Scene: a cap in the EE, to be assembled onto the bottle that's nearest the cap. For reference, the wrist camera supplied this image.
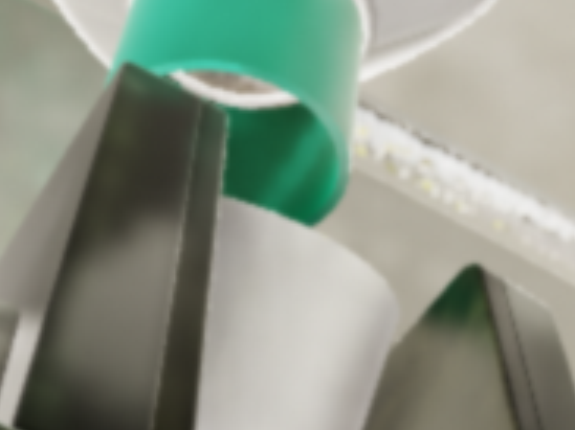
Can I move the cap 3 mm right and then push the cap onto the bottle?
Not yet. That move goes the wrong way. Swing the cap's rear end 9° right and 19° closer to the camera, pivoting on its leading end. Shift the cap 3 mm left. Then slide it straight on.
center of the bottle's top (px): (219,159)
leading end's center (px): (244,266)
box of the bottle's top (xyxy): [90, 62, 349, 244]
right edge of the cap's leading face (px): (397,320)
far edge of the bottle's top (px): (205,242)
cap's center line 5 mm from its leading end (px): (221,329)
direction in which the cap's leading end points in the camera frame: [0.34, -0.87, 0.35]
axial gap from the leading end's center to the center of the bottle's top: 9 mm
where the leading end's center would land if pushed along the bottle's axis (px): (260,171)
